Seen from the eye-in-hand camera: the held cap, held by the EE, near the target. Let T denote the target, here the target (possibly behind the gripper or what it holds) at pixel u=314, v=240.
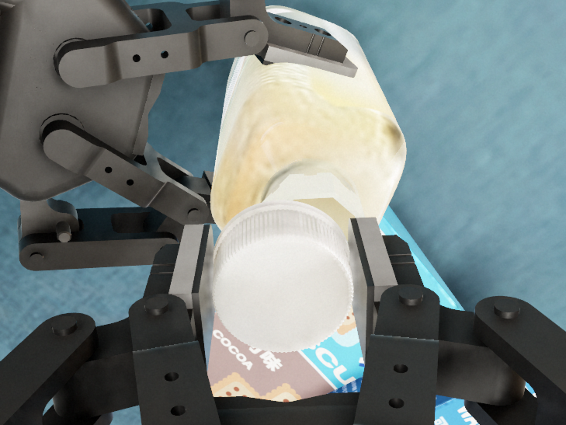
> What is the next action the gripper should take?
Move the held cap 9.8 mm right and 2.2 mm away from the camera. Then slide it straight on.

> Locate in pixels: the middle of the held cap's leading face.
[281, 261]

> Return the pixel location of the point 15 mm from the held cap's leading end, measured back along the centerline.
[282, 291]

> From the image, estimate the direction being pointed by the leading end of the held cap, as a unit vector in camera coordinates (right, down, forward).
[0.00, -0.52, 0.85]

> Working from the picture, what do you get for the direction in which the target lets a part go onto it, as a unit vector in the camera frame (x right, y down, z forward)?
[0.00, -0.51, 0.86]

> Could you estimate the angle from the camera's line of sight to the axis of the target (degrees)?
28 degrees

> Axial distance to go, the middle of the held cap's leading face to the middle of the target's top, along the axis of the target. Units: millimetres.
14.2 mm

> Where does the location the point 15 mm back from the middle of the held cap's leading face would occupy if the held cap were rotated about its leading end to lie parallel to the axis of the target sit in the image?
[282, 291]

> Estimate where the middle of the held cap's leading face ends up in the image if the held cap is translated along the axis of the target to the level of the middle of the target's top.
[279, 237]
